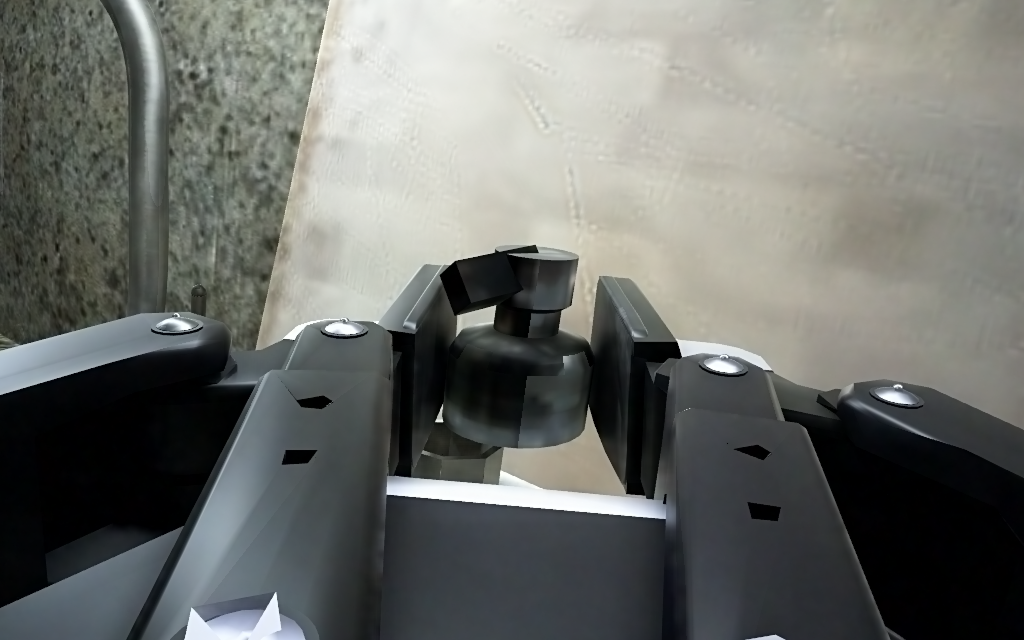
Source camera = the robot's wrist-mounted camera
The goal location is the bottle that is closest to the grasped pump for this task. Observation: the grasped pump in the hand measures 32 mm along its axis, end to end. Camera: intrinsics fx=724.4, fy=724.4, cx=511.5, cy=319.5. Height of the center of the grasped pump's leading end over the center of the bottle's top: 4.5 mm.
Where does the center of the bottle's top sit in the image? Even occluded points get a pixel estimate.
(448, 438)
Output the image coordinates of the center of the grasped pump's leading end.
(513, 421)
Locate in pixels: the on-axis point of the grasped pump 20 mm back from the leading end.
(528, 311)
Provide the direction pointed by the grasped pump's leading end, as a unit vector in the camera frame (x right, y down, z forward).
[-0.13, 0.96, 0.24]
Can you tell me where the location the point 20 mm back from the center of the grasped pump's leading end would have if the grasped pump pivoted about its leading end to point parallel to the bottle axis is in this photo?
(529, 311)
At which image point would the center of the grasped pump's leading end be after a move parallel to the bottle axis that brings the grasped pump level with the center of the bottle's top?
(510, 445)
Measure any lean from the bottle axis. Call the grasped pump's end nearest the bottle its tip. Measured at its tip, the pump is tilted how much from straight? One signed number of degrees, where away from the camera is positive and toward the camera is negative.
+2°
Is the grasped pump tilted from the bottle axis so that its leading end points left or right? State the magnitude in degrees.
0 degrees
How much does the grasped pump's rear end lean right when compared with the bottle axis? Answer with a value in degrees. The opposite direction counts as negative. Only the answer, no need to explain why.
0
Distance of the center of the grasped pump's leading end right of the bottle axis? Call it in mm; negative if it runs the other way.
+11.1
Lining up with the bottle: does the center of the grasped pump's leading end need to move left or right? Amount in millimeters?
11.1 mm left
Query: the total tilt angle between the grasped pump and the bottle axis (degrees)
2
